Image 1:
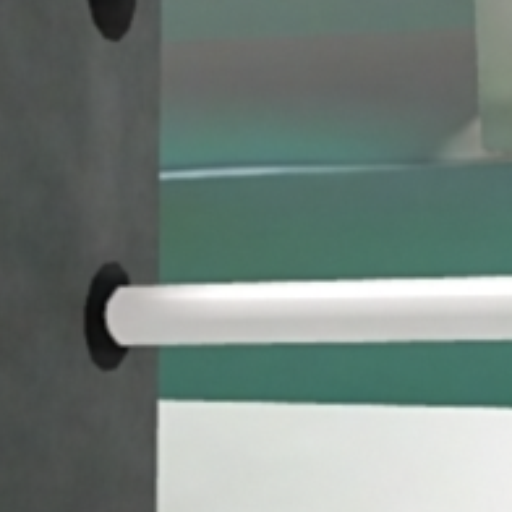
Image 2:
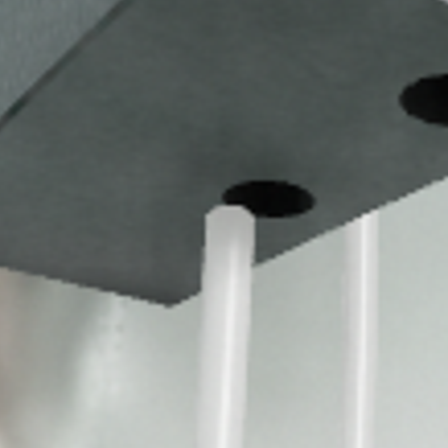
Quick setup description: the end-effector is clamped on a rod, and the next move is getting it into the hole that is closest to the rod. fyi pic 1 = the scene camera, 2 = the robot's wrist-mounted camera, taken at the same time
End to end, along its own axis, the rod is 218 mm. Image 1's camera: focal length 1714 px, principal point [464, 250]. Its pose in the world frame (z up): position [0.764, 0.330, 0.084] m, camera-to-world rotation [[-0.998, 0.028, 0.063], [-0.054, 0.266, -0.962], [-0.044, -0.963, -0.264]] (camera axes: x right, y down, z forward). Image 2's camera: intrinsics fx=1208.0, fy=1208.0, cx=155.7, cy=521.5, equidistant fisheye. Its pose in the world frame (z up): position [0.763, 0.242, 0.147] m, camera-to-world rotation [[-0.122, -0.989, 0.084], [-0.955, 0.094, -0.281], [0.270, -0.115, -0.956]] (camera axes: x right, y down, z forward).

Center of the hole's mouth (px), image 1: [110, 316]
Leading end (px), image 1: [116, 315]
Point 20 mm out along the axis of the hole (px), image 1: [337, 325]
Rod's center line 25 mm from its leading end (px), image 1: [411, 310]
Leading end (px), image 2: [230, 212]
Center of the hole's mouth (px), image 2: [269, 199]
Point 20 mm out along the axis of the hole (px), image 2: [258, 393]
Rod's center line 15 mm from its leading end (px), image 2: [222, 358]
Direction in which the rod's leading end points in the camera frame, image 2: [0.07, -0.98, 0.20]
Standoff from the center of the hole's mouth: 2.9 mm
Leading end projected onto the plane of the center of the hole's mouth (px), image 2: [232, 185]
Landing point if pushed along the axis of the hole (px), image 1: [84, 314]
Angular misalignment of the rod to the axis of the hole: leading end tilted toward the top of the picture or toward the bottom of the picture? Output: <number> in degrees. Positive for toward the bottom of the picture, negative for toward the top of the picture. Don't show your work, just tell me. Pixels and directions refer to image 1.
3
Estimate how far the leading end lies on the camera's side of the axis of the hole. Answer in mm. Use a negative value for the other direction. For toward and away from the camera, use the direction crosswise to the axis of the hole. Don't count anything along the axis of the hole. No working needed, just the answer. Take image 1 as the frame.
4.7
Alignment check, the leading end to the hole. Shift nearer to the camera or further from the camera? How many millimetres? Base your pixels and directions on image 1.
Further, 4.7 mm
